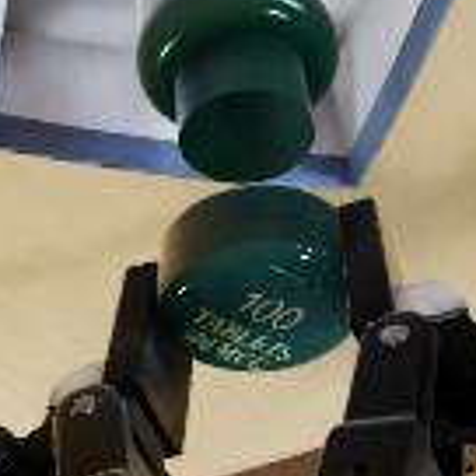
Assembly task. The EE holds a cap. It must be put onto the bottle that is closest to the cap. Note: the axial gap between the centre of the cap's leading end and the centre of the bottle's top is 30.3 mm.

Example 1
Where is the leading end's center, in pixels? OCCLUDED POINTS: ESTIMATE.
(256, 251)
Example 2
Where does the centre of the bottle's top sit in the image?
(247, 139)
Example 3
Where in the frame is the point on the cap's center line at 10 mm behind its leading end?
(260, 288)
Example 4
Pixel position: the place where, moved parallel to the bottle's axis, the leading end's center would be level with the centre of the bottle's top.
(244, 145)
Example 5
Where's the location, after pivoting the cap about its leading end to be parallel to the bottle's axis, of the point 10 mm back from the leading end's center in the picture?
(261, 291)
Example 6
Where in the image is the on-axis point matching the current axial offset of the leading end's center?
(260, 246)
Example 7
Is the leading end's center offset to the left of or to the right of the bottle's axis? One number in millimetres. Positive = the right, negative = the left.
-0.8
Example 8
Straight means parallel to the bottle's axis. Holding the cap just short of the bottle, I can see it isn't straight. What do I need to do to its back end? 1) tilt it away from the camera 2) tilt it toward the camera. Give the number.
1
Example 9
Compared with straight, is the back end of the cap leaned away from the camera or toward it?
Toward the camera
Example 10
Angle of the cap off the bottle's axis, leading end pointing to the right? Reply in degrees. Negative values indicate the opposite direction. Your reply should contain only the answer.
1
